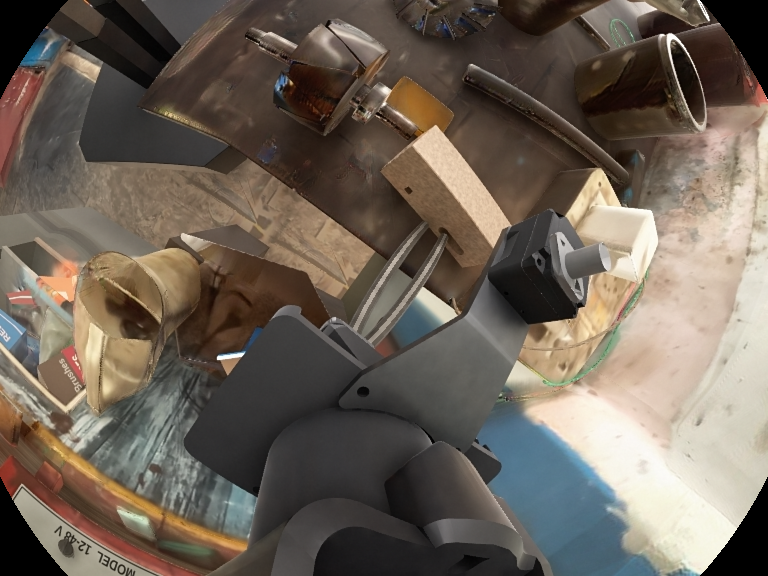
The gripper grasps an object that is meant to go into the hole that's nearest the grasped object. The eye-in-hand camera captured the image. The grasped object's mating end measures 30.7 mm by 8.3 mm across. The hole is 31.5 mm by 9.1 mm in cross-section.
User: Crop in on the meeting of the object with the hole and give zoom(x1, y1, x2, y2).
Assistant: zoom(350, 150, 520, 320)
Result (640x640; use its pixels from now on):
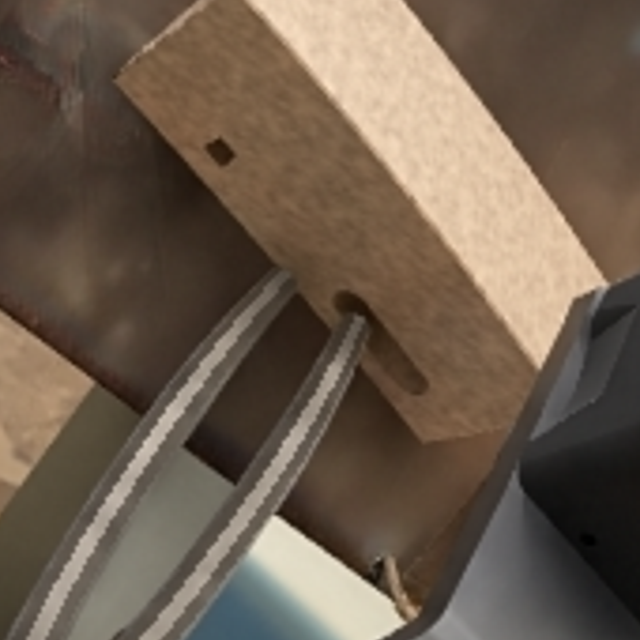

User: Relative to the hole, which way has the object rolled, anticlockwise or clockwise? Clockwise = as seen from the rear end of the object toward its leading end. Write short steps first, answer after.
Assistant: Across its leading end, its midline runs from (271, 270) to (369, 333)
Matched to the hole, that would run from (283, 258) to (355, 343)
So it's rolled about 27° anticlockwise
Answer: anticlockwise

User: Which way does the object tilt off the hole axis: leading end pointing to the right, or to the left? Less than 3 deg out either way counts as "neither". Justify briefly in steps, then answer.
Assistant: Leading end at (320, 301)
50 mm back along its center line: (207, 466)
If it were straight, that would be at (199, 466)
The difference has a component of 6.7 px to the right
At about 5.18 px/mm, that's 6.7 / 5.18 = 1.3 mm
Its rear end leans asin(1.3 / 50) = 1° that way, so its leading end points to the left
Answer: neither

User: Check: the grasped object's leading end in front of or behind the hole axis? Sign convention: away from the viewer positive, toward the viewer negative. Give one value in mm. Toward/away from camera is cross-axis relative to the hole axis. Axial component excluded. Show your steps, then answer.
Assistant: Leading end at (320, 301), hole at (381, 344)
Gap along the axis ≈ 2.5 mm
Pushed straight in, it lands at (325, 294)
Its miss has a component of 9.1 px toward the viewer
Scale that way ≈ 2.81 px/mm
Offset = 9.1 / 2.81 = 3.2 mm
Answer: -3.2

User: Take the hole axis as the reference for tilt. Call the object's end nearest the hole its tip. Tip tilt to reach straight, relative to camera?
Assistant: 2° toward the camera.

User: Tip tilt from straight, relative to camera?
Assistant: 2° away from the camera.
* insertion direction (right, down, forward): [0.55, -0.74, 0.39]
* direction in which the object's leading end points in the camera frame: [0.52, -0.74, 0.43]
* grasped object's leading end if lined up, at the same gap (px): (376, 351)
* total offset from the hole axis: 16.6 mm
